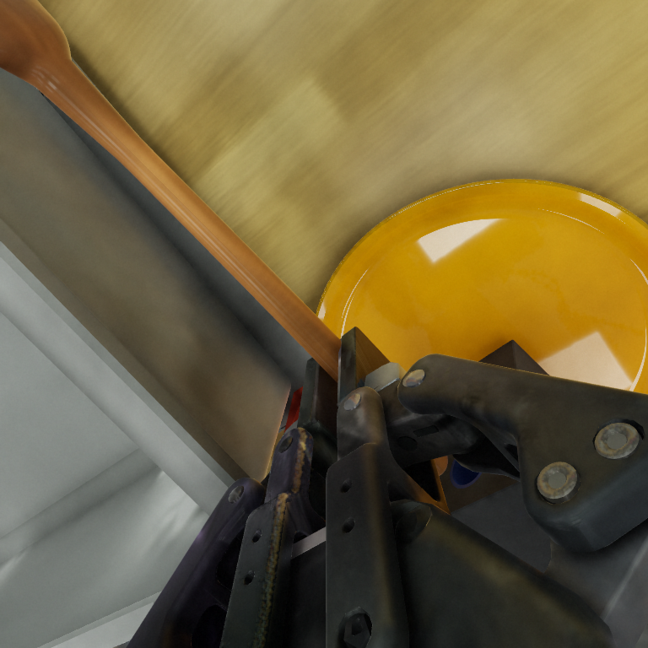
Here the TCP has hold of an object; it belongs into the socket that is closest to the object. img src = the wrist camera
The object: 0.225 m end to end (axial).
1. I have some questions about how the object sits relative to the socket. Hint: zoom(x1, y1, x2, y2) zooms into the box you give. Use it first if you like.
zoom(380, 400, 550, 570)
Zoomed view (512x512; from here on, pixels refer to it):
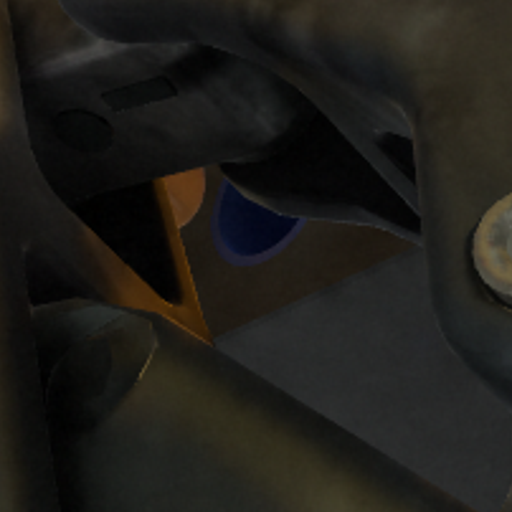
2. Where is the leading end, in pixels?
[185, 202]
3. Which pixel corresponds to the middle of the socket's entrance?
[265, 194]
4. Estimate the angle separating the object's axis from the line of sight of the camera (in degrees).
50
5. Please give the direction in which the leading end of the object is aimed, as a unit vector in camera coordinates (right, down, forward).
[0.65, 0.68, 0.34]
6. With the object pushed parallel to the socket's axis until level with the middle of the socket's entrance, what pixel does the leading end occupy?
[266, 273]
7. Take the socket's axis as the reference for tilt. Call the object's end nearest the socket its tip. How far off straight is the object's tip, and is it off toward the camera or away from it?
10°, away from the camera
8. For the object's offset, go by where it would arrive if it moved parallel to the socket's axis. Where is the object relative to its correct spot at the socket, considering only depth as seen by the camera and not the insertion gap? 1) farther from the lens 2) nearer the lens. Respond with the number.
2
